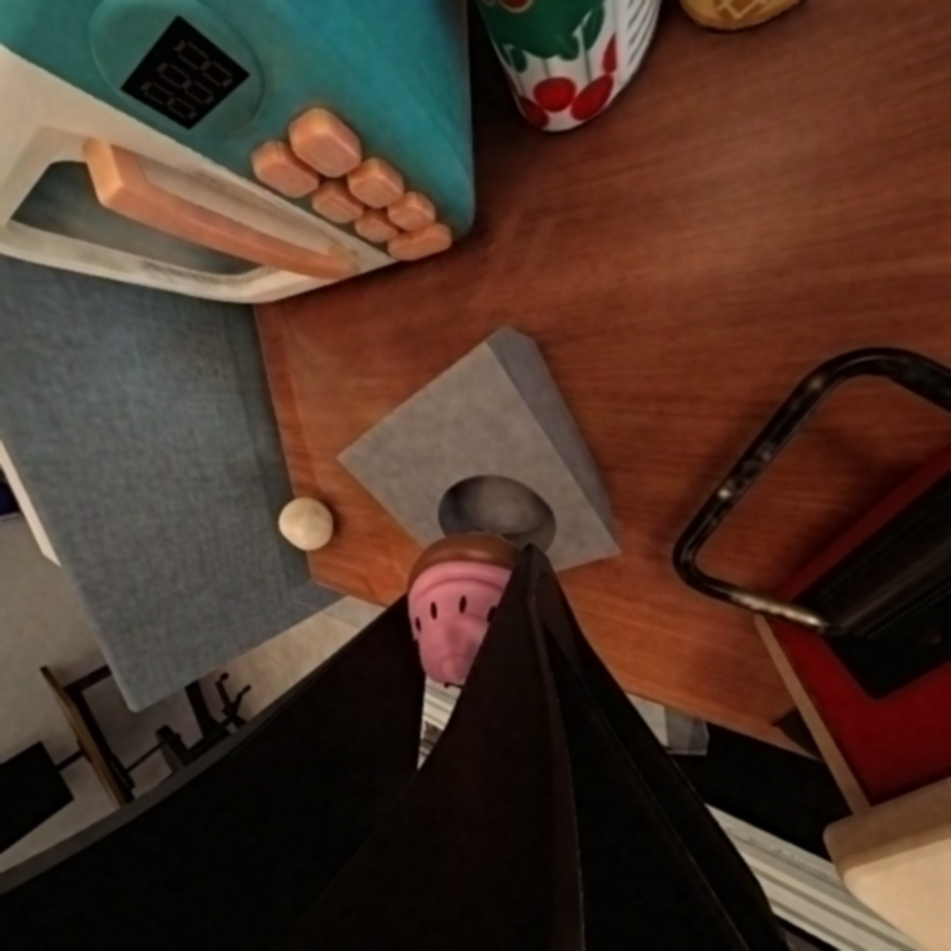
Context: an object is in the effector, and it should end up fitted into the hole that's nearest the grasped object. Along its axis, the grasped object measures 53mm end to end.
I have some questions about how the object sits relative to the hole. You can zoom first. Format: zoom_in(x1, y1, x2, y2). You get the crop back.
zoom_in(360, 440, 690, 770)
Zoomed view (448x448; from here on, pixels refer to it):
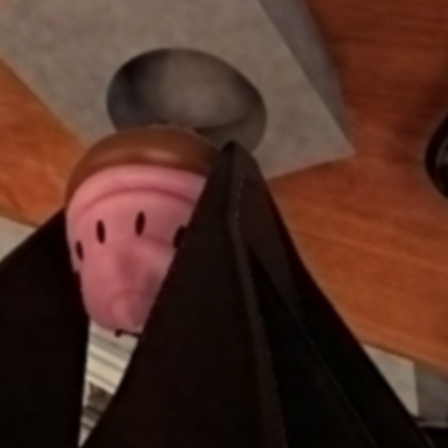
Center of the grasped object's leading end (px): (173, 157)
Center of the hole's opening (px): (183, 116)
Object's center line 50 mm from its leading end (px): (137, 311)
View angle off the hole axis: 43°
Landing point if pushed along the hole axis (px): (180, 128)
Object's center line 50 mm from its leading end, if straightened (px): (131, 331)
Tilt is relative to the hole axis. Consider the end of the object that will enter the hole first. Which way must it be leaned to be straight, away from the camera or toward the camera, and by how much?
Toward the camera, 10°
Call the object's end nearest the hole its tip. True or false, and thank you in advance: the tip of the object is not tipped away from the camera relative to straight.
False
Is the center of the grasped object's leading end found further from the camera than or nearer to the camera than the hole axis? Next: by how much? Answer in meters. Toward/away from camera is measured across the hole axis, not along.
Further, 0.006 m
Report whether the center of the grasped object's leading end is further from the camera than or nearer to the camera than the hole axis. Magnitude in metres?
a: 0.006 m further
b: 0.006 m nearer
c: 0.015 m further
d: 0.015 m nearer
a
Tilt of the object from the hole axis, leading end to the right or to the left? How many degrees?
0°
